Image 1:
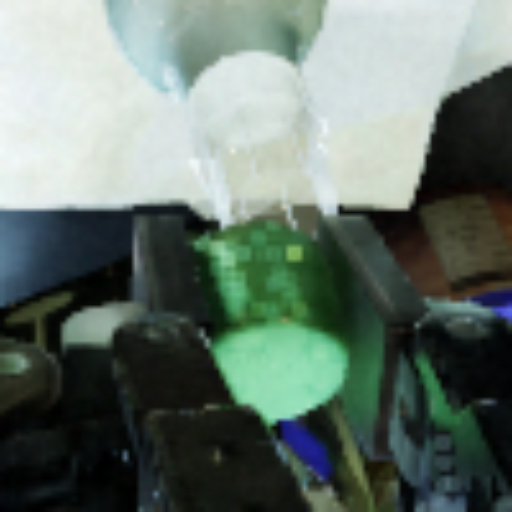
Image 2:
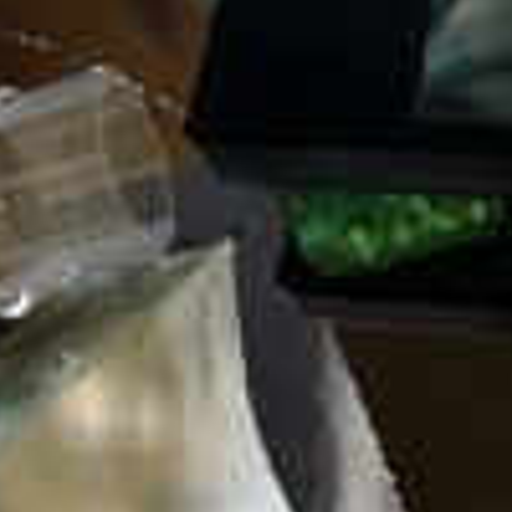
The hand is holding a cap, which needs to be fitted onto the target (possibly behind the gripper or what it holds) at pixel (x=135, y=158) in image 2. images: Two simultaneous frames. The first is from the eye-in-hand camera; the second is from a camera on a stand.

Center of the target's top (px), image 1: [280, 212]
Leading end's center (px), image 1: [247, 278]
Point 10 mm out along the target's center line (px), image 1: [292, 254]
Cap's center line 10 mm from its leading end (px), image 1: [258, 325]
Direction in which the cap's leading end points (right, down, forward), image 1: [-0.06, -0.66, 0.75]
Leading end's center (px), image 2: [297, 162]
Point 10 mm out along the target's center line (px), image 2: [223, 131]
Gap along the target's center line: 0.0151 m
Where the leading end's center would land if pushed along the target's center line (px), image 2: [167, 200]
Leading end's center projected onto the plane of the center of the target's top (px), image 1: [231, 213]

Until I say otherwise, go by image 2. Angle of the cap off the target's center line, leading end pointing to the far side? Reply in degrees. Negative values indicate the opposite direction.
0

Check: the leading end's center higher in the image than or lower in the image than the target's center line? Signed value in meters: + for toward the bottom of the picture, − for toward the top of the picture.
0.0053

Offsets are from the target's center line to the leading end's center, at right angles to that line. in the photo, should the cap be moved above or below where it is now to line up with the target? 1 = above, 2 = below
1

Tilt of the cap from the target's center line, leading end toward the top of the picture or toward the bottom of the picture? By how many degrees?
1° up

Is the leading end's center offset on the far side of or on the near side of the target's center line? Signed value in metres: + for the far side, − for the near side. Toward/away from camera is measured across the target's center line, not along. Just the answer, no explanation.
0.0067

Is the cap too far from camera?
Yes
